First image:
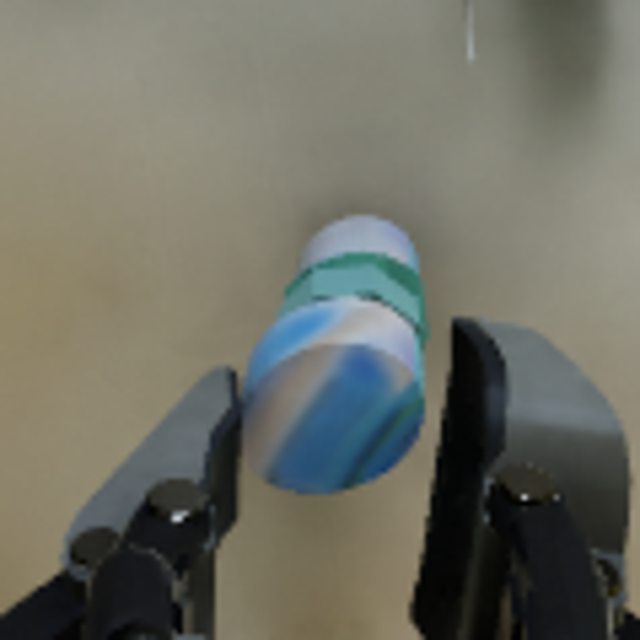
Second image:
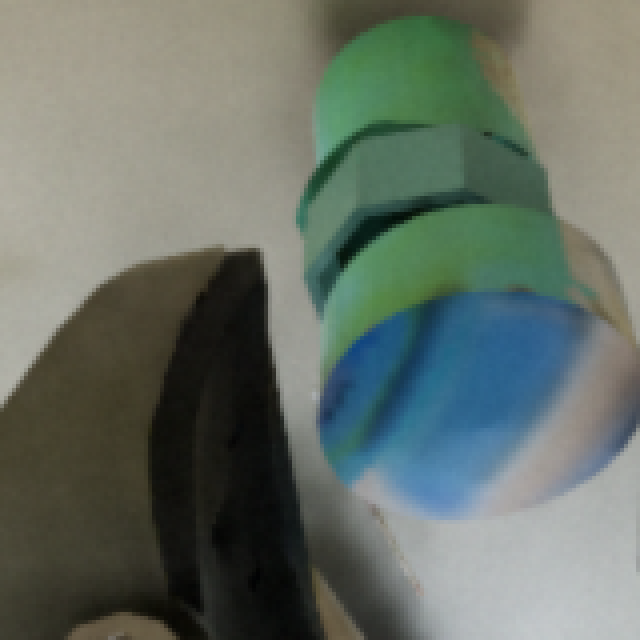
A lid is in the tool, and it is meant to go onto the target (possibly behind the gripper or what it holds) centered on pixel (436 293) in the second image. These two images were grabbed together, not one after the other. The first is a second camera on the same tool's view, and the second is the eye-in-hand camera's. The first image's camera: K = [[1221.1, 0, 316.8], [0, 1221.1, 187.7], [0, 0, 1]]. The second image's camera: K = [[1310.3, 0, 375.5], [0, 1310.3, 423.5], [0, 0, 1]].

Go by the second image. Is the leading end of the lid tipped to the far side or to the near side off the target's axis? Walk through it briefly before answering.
If it were straight, the lid would be seen about 47° from end-on
It's seen about 41° from end-on
Its tail end leans 47 - 41 = 6° to the near side, so its leading end points to the far side
Answer: Far side
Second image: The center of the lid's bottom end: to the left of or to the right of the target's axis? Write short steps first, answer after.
Leading end at (469, 329), target at (436, 293)
Gap along the axis ≈ 5.3 mm
Pushed straight on, it lands at (467, 293)
Its miss has a component of 31.6 px right
Scale that way ≈ 9.53 px/mm
Offset = 31.6 / 9.53 = 3.3 mm
Answer: Right
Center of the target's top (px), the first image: (350, 358)
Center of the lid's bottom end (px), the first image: (332, 371)
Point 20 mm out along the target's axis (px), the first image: (353, 420)
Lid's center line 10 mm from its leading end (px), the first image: (333, 407)
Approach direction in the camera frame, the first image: [0.00, -0.38, 0.92]
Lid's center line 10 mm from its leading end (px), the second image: (472, 397)
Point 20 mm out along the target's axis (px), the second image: (441, 442)
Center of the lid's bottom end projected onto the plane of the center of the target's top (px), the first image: (332, 356)
